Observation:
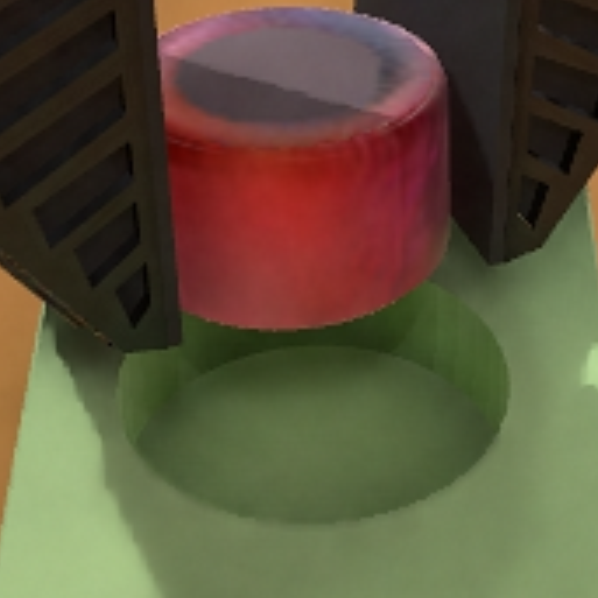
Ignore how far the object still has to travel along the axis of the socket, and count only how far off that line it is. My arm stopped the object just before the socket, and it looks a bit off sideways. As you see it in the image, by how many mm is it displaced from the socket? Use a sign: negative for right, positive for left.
+1.6 mm
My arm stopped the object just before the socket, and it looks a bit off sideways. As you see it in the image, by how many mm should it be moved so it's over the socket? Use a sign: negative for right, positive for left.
-1.6 mm
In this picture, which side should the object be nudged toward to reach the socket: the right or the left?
It should be nudged toward the right.
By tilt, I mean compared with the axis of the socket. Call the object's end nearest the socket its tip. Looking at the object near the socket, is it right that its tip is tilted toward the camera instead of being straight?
Yes
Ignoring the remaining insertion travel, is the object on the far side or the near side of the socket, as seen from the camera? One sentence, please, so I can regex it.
It is on the far side.
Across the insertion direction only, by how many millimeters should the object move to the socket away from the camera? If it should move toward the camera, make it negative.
-13.8 mm
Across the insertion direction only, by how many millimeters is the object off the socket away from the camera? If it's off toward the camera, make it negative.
+13.8 mm
